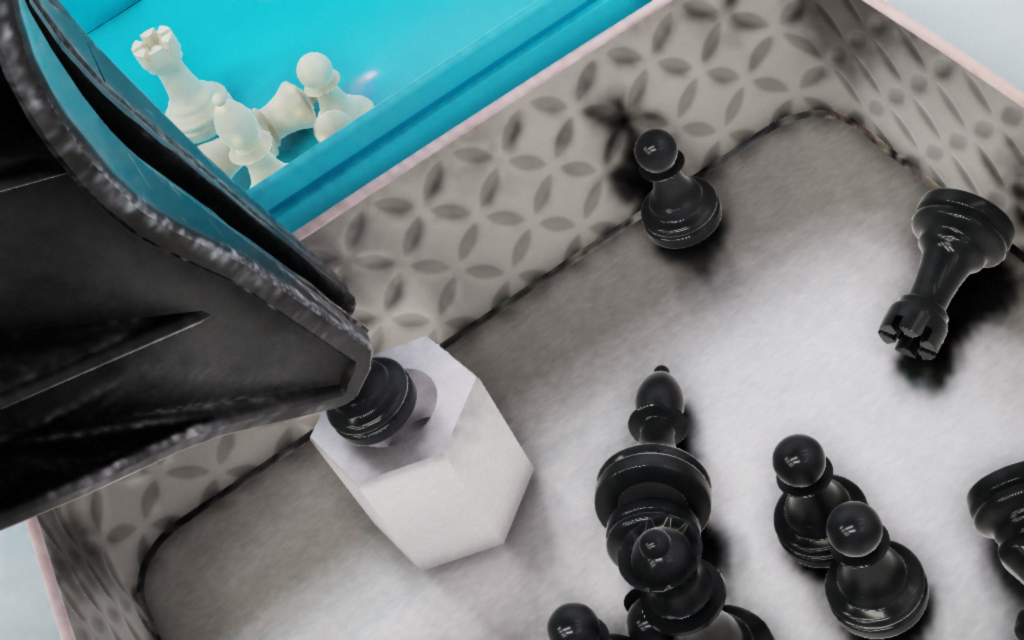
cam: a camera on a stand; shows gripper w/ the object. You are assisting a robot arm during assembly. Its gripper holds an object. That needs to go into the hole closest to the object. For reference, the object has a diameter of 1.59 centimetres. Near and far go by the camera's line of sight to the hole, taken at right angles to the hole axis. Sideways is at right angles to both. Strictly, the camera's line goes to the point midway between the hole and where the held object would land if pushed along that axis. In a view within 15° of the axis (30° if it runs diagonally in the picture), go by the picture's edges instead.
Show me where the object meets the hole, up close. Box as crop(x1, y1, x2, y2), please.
crop(320, 320, 500, 500)
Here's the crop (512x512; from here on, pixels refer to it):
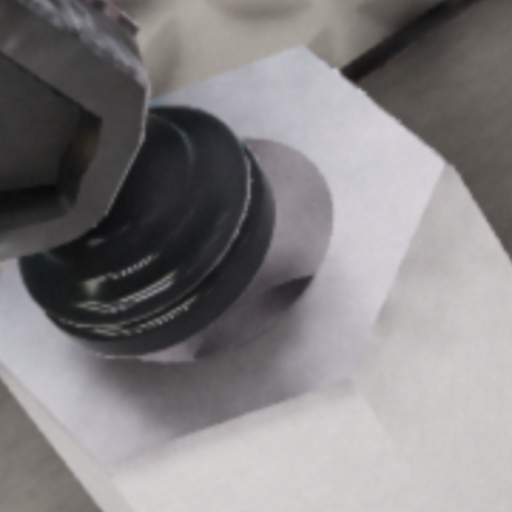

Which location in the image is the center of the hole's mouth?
(206, 248)

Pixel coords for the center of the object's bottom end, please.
(165, 252)

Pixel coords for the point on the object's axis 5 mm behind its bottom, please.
(125, 206)

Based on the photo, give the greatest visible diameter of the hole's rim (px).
276

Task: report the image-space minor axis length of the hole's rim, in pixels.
195

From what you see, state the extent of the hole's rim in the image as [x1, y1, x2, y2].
[81, 137, 333, 362]

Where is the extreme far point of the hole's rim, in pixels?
(151, 169)

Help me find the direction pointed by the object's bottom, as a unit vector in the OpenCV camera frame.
[0.42, 0.59, 0.69]

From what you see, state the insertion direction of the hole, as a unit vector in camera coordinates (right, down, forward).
[0.35, 0.62, 0.71]

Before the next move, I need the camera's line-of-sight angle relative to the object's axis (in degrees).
47

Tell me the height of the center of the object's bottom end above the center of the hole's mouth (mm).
1.6

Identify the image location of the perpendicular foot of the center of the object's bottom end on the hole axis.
(195, 232)

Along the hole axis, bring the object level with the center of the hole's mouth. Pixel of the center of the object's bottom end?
(176, 267)

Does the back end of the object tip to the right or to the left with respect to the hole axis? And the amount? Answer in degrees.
4° left

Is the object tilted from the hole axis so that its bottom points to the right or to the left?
Right

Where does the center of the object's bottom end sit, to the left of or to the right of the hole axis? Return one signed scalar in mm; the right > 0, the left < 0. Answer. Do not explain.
-2.2

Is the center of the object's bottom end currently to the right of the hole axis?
No
